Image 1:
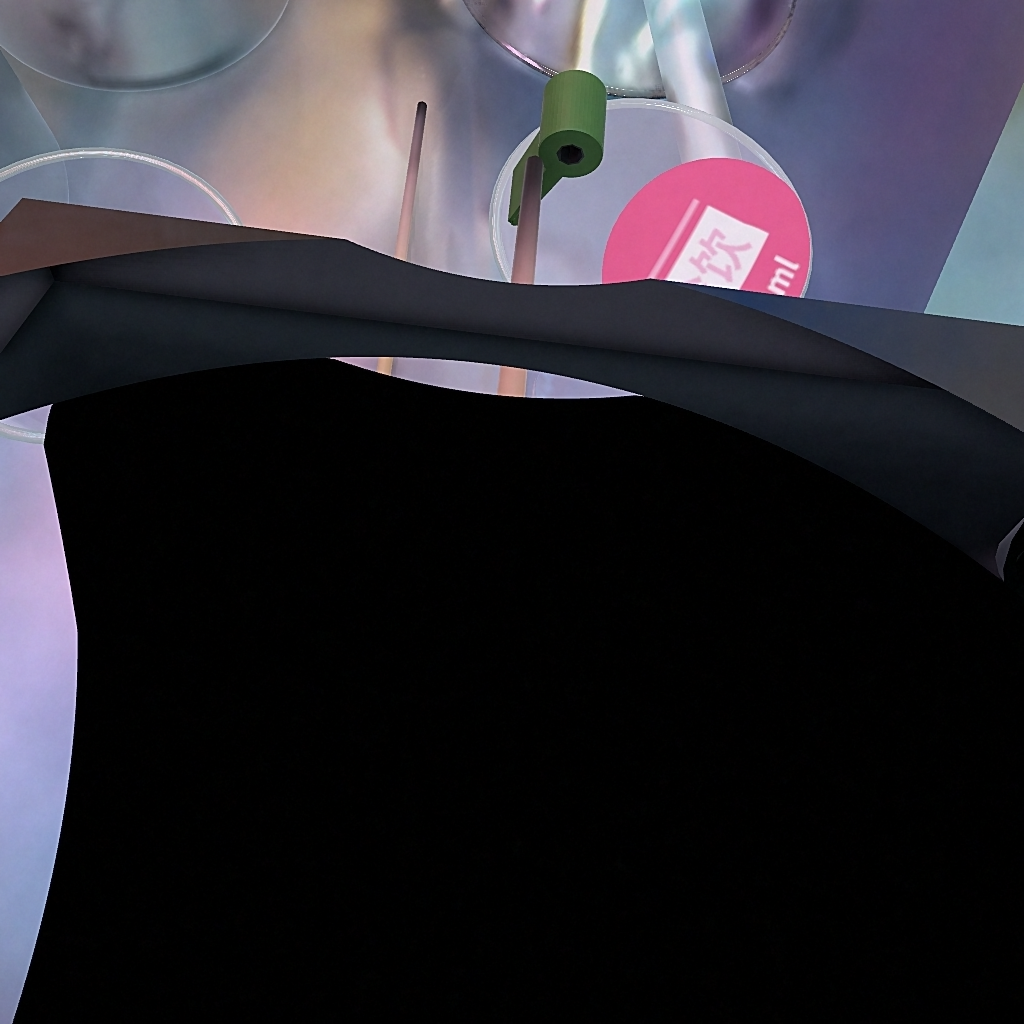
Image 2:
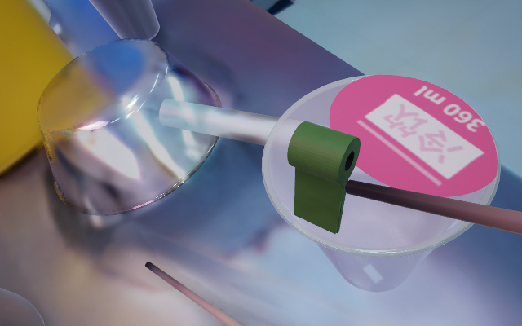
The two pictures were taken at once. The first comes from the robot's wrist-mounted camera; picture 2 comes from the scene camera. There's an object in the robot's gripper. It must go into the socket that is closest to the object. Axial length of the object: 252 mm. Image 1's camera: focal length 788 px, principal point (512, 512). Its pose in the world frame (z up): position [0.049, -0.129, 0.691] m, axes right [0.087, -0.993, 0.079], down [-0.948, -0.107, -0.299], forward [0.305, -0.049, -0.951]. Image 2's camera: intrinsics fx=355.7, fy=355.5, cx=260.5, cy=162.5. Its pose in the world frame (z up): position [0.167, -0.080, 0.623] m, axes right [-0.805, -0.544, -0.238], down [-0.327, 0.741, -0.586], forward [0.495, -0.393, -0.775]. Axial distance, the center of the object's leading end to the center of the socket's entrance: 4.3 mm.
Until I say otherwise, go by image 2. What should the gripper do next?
Swing the object's tail end 8.7° toward the bottom of the picture and 16.7° further from the camera, pivoting on its leading end. Move the object 0.0080 m toward the top of the picture and 0.0045 m further from the camera. Then slide it straight in.
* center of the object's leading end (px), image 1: (534, 163)
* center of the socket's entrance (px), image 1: (570, 154)
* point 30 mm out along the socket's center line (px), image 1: (562, 251)
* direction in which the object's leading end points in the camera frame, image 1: [0.07, -0.80, 0.60]
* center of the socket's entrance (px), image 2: (349, 161)
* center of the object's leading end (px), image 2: (349, 186)
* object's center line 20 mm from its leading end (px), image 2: (410, 199)
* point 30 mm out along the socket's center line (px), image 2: (443, 194)
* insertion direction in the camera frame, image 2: [-0.80, -0.33, 0.50]
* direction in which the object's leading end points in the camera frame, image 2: [-0.68, -0.13, 0.72]
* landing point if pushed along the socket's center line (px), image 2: (337, 182)
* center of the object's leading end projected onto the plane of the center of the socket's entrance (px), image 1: (535, 150)
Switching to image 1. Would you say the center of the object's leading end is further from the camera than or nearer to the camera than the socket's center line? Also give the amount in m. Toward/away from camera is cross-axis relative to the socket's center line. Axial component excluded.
0.0004 m nearer
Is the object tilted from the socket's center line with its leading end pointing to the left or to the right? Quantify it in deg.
0.3° left
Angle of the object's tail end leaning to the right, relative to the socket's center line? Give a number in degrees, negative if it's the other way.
0.3
